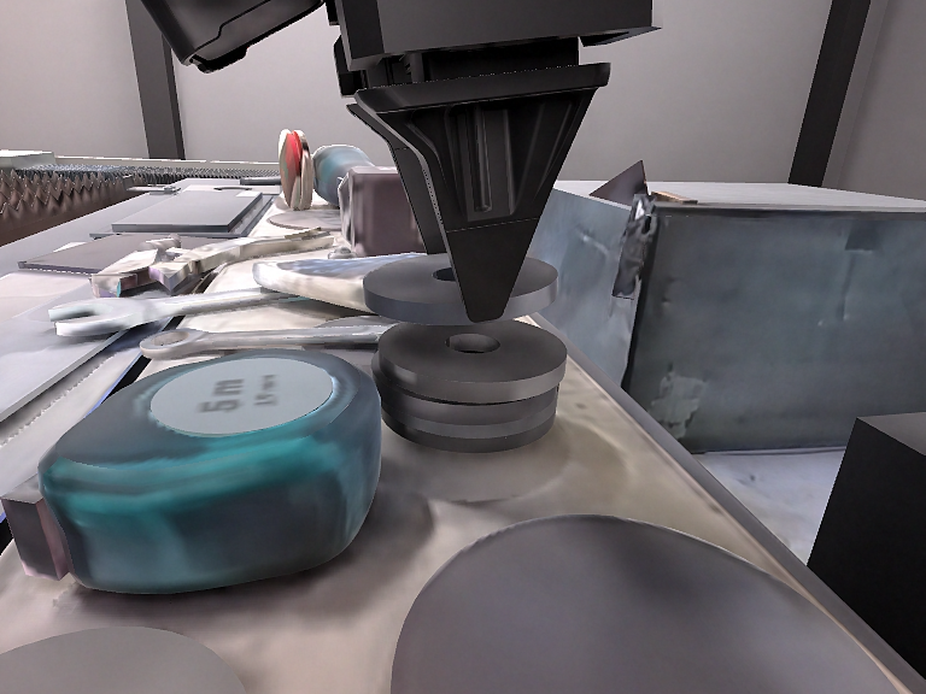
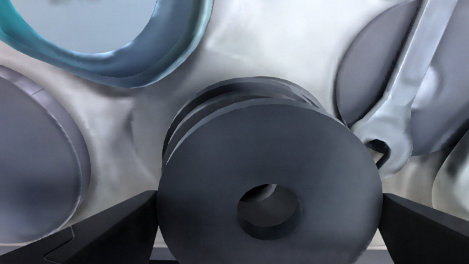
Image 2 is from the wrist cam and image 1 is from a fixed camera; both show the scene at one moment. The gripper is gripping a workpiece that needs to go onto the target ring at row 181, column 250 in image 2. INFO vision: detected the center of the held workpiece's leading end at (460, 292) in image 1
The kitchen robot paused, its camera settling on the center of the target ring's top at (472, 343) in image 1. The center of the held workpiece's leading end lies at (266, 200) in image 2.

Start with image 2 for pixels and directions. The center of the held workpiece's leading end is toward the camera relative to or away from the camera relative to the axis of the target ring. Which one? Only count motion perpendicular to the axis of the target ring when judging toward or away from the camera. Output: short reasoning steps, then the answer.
Image 2: leading end at (266, 200), target ring at (250, 181)
Image 1: leading end at (460, 292), target ring at (472, 343)
Let g be the gap along the axis, d the offset away from image 2's camera, and s the offset to the right in image 2
s ≈ 5.2 mm
In image 2 it looks 7.2 mm out along the axis: 0.55 g + 0.84 d - 0.03 s = 7.2
In image 1 it looks 19.3 mm out along the axis: 0.93 g + 0.13 d + 0.33 s = 19.3
Solving: g = 19.5 mm, d = -4.0 mm
=> Toward
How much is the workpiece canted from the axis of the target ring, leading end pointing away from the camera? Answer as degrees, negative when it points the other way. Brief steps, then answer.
If it were straight, the workpiece would be seen about 37° from end-on
It's seen about 32° from end-on
Its tail end leans 37 - 32 = 5° toward the camera, so its leading end points away from the camera
=> 5
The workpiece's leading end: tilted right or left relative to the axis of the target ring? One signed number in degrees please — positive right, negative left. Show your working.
Leading end at (266, 200)
10 mm back along its center line: (269, 217)
If it were straight, that would be at (269, 219)
The difference has a component of 0.3 px right
At about 3.11 px/mm, that's 0.3 / 3.11 = 0.1 mm
Its tail end leans asin(0.1 / 10) = 1° that way, so its leading end points left
=> -1
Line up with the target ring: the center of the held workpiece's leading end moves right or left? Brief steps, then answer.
Leading end at (266, 200), target ring at (250, 181)
Gap along the axis ≈ 19.4 mm
Pushed straight on, it lands at (262, 171)
Its miss has a component of 12.6 px right
Scale that way ≈ 2.43 px/mm
Offset = 12.6 / 2.43 = 5.2 mm
=> Left
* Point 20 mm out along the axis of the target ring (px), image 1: (475, 294)
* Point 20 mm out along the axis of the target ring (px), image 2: (253, 212)
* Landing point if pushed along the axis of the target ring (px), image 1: (458, 339)
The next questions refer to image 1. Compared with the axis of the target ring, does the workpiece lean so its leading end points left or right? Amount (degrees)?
Right, 5°
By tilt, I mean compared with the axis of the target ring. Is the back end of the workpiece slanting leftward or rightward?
It slants leftward.
